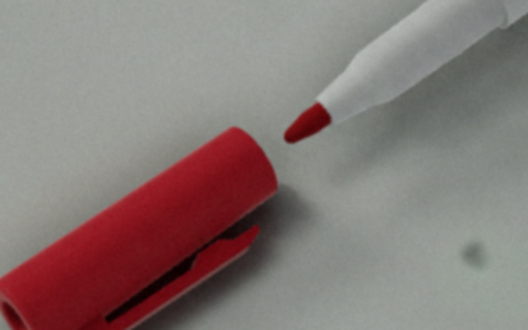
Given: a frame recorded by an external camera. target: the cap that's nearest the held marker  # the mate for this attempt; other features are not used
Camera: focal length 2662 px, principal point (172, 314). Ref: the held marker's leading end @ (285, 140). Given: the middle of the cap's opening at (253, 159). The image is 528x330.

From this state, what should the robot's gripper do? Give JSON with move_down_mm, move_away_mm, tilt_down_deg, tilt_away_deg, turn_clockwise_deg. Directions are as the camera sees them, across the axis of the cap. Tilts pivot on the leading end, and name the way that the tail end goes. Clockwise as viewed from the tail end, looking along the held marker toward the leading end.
{"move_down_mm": -0.3, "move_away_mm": 2.9, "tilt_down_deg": 1, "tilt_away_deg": 2, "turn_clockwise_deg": 0}

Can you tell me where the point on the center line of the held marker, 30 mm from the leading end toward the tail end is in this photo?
(455, 18)

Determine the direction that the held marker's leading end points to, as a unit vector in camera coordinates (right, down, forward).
[-0.79, 0.57, -0.23]

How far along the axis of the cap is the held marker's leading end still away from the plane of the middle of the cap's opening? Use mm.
4.2 mm

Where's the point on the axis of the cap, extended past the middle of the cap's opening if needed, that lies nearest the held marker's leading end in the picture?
(278, 142)

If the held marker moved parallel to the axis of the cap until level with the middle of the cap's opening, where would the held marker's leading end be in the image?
(260, 157)

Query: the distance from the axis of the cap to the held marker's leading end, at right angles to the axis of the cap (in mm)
2.9 mm
